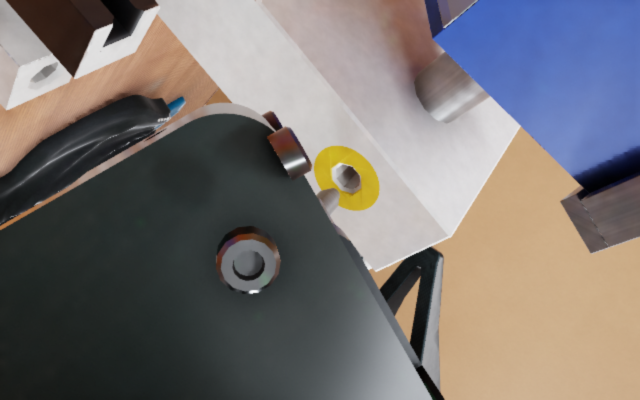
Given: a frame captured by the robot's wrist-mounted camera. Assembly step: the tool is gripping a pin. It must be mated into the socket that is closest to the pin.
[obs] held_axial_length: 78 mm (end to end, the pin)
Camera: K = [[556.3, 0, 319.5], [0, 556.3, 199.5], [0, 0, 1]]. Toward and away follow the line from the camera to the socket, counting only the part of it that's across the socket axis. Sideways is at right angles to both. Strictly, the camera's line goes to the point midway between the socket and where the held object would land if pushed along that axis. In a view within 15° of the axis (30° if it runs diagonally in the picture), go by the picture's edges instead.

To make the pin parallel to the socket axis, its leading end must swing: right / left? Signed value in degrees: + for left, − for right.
-1
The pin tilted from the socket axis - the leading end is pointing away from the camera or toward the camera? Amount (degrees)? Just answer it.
2 degrees away
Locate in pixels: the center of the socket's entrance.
(346, 178)
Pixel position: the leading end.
(334, 192)
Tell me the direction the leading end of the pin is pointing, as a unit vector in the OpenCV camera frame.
[0.49, -0.52, 0.70]
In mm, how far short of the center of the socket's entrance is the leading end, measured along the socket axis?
8.7 mm
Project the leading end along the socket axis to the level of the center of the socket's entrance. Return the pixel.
(347, 180)
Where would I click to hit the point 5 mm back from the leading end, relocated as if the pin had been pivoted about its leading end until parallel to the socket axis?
(327, 200)
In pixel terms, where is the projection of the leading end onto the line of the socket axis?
(333, 191)
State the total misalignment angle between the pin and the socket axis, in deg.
2
